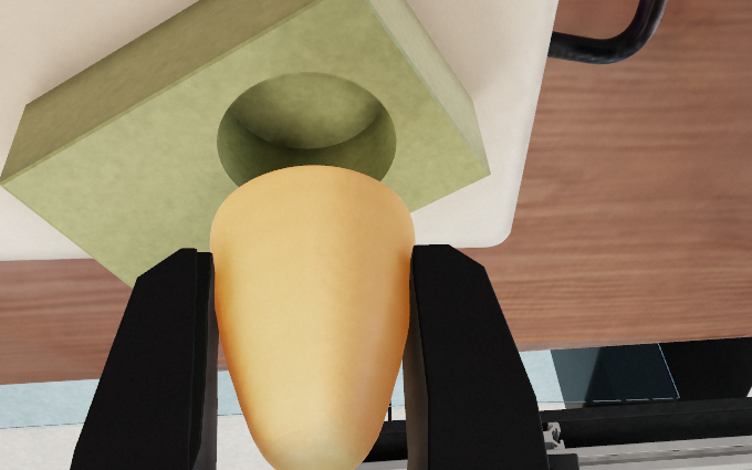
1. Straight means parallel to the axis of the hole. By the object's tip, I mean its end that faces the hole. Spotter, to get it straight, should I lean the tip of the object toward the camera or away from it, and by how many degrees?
Away from the camera, 3°
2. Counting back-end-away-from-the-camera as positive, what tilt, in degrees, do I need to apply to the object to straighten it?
-3 degrees
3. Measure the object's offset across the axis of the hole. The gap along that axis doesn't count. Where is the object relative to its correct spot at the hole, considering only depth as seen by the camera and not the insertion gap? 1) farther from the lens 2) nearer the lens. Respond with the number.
2
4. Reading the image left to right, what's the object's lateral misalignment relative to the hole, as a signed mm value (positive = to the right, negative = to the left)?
+0.7 mm
